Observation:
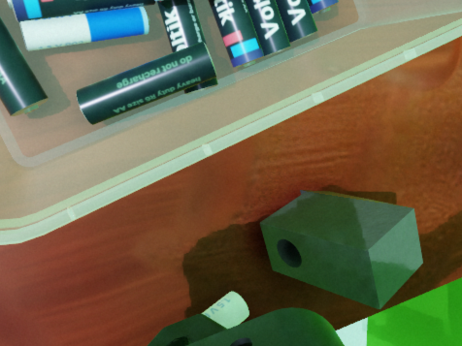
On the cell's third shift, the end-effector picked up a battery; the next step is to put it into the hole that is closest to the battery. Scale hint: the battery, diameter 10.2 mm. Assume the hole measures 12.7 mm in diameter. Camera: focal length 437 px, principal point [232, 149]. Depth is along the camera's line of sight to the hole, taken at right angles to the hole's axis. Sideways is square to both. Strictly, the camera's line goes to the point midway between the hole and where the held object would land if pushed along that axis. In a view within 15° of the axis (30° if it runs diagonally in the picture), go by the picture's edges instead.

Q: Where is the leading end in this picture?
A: [239, 303]
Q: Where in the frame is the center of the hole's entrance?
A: [288, 253]
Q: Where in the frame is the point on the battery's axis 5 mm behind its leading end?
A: [229, 311]
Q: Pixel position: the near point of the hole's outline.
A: [296, 247]
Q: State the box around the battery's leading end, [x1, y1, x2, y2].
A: [229, 290, 250, 316]
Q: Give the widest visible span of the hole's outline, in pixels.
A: 33
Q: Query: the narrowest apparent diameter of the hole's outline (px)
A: 18
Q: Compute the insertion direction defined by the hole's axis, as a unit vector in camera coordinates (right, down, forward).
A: [0.73, -0.37, 0.58]
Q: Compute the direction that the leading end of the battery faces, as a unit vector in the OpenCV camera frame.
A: [0.73, -0.37, 0.58]
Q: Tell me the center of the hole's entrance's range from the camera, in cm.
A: 18.0 cm
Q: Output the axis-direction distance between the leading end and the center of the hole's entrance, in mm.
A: 31.4
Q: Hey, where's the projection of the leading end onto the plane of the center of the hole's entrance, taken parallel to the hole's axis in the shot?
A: [297, 257]
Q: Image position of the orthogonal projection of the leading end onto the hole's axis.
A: [231, 298]
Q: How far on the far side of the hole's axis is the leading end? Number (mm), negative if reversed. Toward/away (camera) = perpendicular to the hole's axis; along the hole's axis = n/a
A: -3.3
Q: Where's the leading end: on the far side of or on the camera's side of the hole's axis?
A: camera's side
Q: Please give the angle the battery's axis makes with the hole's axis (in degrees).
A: 0
